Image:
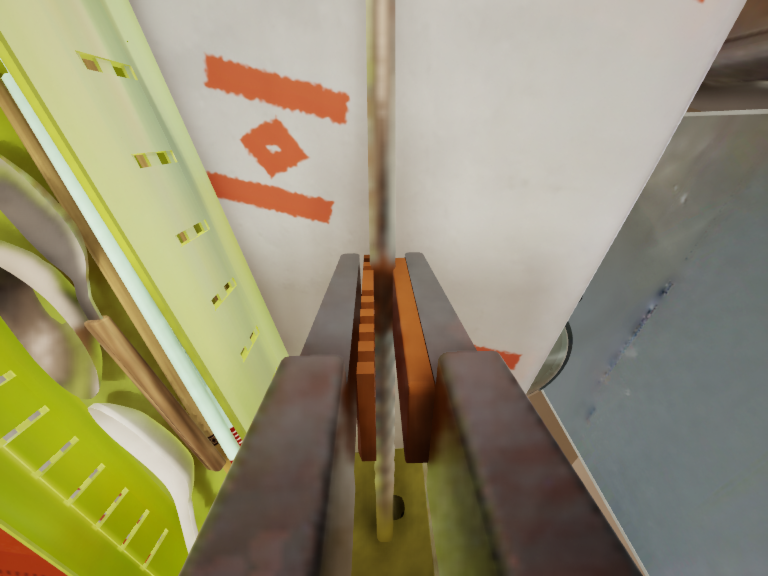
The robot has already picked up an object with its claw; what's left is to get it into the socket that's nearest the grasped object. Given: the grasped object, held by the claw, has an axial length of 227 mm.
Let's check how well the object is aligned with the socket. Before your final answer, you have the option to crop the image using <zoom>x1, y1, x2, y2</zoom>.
<zoom>330, 456, 450, 576</zoom>
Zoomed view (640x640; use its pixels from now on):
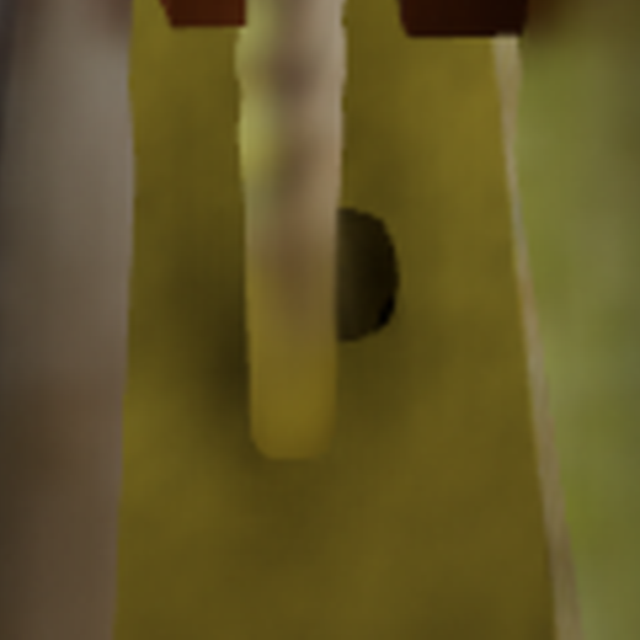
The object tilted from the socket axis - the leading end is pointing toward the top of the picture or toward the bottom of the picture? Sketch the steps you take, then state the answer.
Leading end at x=293, y=417
20 mm back along its center line: x=292, y=213
If it were straight, that would be at x=220, y=384
The difference has a component of 174.0 px toward the top of the picture
At about 22.25 px/mm, that's 174.0 / 22.25 = 7.8 mm
Its rear end leans asin(7.8 / 20) = 23° that way, so its leading end points toward the bottom of the picture
=> down
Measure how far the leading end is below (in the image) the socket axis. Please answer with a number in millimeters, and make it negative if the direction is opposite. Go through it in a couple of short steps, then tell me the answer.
Leading end at x=293, y=417, socket at x=344, y=274
Gap along the axis ≈ 3.3 mm
Pushed straight in, it lands at x=303, y=422
Its miss has a component of 147.1 px toward the bottom of the picture
Scale that way ≈ 19.23 px/mm
Offset = 147.1 / 19.23 = 7.6 mm
=> 7.6
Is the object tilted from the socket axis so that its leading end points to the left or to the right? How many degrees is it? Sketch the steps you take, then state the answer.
Leading end at x=293, y=417
20 mm back along its center line: x=292, y=213
If it were straight, that would be at x=220, y=384
The difference has a component of 63.0 px to the right
At about 17.89 px/mm, that's 63.0 / 17.89 = 3.5 mm
Its rear end leans asin(3.5 / 20) = 10° that way, so its leading end points to the left
=> left, 10°
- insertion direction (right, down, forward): [0.20, 0.66, 0.73]
